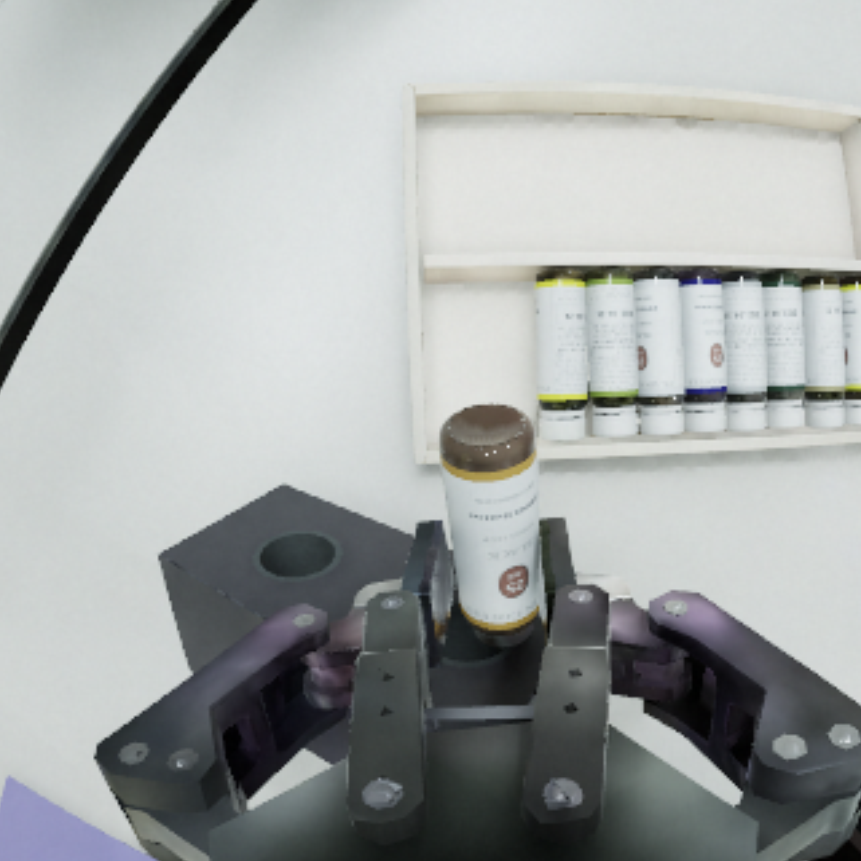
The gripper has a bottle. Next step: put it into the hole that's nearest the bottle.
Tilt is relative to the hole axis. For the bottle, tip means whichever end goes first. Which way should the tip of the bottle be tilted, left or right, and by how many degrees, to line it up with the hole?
Left, 5 degrees

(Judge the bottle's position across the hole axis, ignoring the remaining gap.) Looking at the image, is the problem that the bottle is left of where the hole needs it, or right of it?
It's right of it.

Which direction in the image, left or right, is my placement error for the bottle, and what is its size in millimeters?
Right, 10.8 mm

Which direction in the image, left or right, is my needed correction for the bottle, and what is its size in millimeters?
Left, 10.8 mm

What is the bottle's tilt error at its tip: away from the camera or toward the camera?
The tip is off by 8° away from the camera.

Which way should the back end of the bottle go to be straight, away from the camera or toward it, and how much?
Away from the camera, 8 degrees.
